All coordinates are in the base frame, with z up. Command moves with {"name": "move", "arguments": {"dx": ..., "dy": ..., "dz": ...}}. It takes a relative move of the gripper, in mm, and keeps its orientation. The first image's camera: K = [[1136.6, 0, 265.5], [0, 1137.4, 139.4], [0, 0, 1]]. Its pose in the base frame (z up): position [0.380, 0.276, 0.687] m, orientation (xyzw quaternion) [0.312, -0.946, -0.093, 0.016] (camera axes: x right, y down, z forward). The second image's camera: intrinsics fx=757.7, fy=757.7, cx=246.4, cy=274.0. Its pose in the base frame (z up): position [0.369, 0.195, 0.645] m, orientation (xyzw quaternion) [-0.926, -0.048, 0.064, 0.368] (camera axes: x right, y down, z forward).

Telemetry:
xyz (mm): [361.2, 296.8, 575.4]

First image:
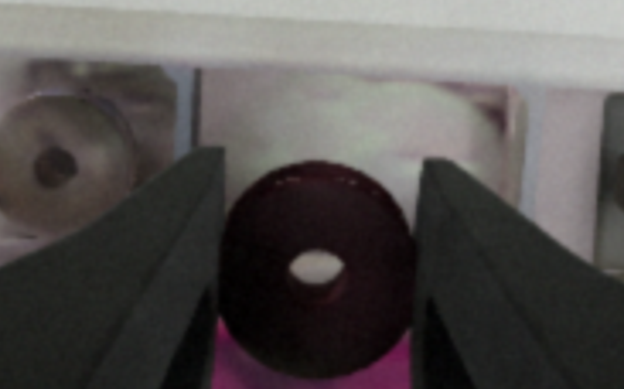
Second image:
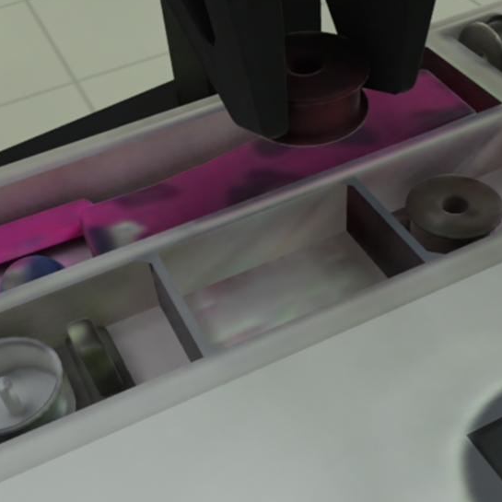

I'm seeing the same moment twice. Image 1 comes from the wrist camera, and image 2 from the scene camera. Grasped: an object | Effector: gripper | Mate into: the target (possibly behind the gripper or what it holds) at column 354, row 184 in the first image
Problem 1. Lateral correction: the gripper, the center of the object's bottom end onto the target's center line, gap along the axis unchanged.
{"name": "move", "arguments": {"dx": -4.2, "dy": -3.7, "dz": 0.0}}
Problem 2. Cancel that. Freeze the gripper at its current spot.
{"name": "move", "arguments": {"dx": 0.0, "dy": 0.0, "dz": 0.0}}
